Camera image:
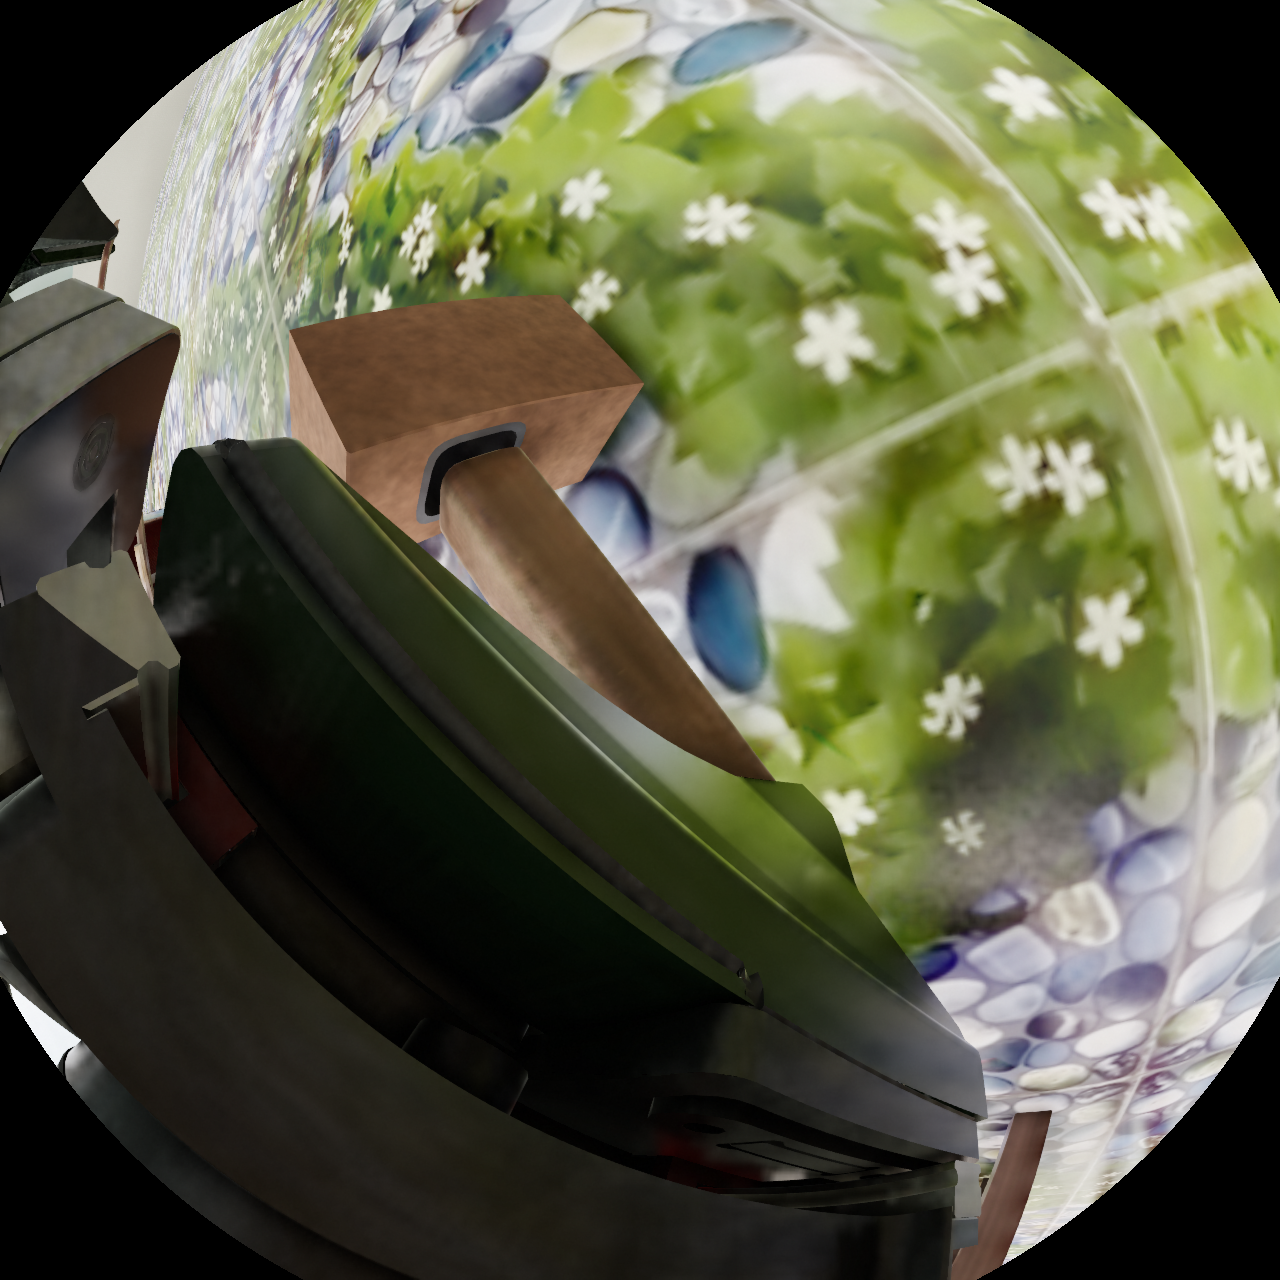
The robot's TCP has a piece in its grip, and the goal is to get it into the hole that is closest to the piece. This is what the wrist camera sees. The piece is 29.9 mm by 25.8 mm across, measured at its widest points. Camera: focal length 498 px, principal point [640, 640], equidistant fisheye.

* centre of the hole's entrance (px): [469, 474]
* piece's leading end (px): [475, 485]
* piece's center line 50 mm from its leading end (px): [570, 619]
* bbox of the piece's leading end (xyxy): [438, 440, 516, 527]
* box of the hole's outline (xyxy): [424, 430, 516, 515]
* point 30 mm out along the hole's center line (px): [525, 555]
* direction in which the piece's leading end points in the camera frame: [-0.59, -0.79, 0.17]
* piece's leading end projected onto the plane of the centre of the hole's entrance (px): [472, 480]
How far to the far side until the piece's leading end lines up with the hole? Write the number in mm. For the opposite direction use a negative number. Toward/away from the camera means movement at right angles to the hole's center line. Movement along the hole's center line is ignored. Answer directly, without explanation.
-4.2
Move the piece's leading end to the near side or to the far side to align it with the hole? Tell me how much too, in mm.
near side, 4.2 mm
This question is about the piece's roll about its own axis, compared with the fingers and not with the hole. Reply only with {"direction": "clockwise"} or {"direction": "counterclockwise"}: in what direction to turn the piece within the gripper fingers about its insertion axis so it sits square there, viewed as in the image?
{"direction": "clockwise"}
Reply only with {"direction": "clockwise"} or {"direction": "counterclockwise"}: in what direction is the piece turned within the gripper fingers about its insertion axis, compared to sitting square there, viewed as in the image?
{"direction": "counterclockwise"}
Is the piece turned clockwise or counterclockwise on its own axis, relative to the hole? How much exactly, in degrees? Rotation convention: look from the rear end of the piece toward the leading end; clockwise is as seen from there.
counterclockwise, 5°
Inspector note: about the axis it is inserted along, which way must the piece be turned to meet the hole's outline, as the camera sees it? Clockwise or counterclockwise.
clockwise
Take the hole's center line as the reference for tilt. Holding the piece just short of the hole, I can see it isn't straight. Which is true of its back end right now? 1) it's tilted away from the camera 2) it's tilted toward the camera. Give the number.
2
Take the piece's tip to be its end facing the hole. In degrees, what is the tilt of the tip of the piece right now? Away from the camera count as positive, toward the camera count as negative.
+7°
